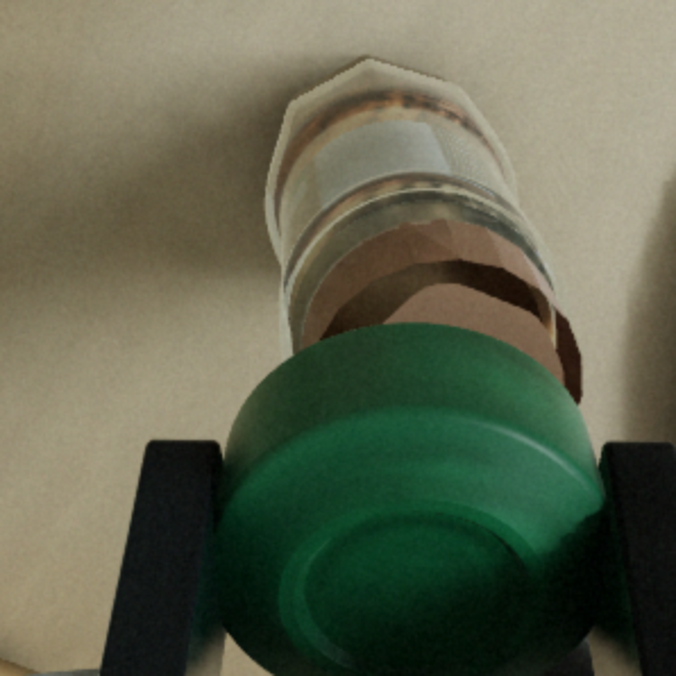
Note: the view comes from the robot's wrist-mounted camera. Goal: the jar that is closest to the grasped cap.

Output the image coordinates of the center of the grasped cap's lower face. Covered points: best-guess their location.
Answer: x=409, y=475
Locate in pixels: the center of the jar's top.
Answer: x=449, y=397
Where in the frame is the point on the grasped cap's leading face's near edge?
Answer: x=366, y=324
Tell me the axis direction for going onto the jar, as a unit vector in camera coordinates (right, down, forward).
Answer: [-0.12, -0.43, 0.90]
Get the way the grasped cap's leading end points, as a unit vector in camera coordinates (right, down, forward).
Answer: [-0.05, -0.59, 0.81]
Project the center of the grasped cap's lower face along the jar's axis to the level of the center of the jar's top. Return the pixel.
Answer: x=392, y=386
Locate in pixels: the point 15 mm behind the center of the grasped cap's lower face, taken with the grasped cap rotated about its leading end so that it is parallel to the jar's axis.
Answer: x=423, y=547
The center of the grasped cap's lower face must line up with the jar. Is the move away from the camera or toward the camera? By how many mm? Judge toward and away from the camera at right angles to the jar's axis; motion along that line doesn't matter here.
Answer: away, 3.3 mm
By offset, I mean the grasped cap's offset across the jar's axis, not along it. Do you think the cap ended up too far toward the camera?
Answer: Yes
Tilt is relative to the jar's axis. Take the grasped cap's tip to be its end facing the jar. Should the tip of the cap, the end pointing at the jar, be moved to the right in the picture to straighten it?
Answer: No
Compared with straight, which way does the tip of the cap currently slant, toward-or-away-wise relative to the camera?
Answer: Toward the camera
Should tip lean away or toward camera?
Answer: away
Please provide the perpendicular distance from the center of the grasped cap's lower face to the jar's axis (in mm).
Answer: 7.5 mm
